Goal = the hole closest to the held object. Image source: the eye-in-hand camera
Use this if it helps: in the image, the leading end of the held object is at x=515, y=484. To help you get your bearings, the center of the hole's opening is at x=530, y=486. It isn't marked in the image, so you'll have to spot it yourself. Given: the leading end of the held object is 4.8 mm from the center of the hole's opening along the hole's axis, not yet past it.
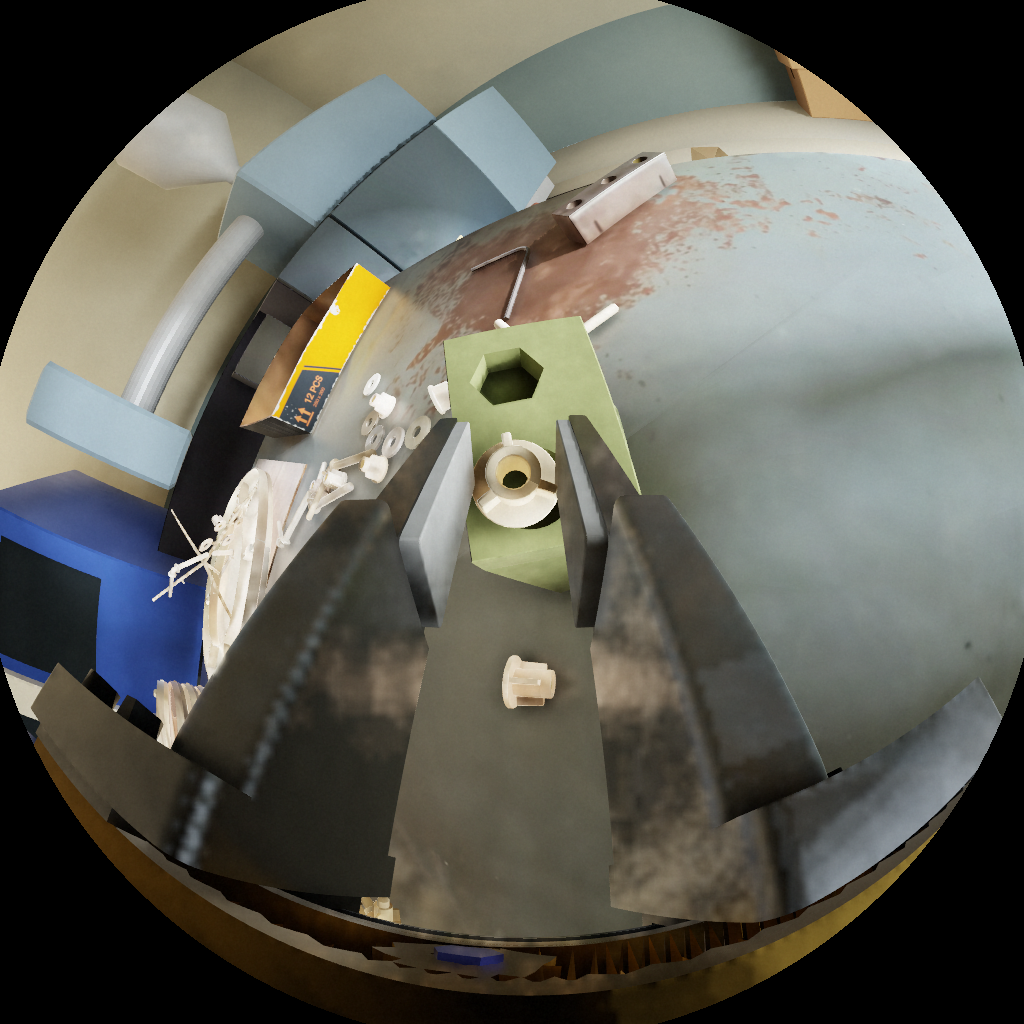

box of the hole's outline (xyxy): [486, 446, 573, 528]
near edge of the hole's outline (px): x=538, y=528
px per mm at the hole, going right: 3.5
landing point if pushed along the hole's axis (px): x=517, y=489
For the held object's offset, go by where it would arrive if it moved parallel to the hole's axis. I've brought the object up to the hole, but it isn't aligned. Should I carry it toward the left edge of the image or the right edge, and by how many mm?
The right edge, 3.8 mm
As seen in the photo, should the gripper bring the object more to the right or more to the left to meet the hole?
It should bring it more to the right.
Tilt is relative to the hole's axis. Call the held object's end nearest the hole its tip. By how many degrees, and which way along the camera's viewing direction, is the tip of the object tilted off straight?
10.9° away from the camera
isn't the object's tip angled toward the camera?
no
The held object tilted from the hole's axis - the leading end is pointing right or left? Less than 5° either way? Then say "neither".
neither
